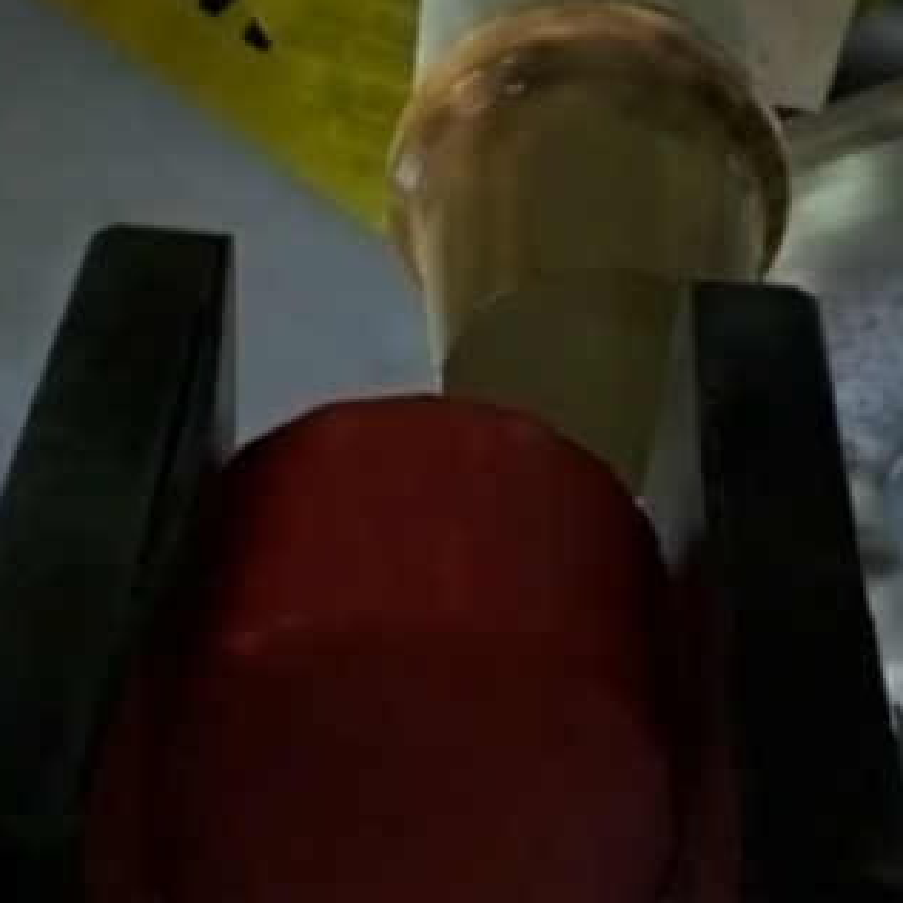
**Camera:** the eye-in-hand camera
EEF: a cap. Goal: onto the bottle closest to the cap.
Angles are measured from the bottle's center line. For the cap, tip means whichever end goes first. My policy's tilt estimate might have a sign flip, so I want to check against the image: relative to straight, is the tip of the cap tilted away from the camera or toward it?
The tip is tilted away from the camera.

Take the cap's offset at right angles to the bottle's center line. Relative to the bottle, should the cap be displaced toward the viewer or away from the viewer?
Away from the viewer

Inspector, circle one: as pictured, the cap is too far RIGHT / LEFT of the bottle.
Left
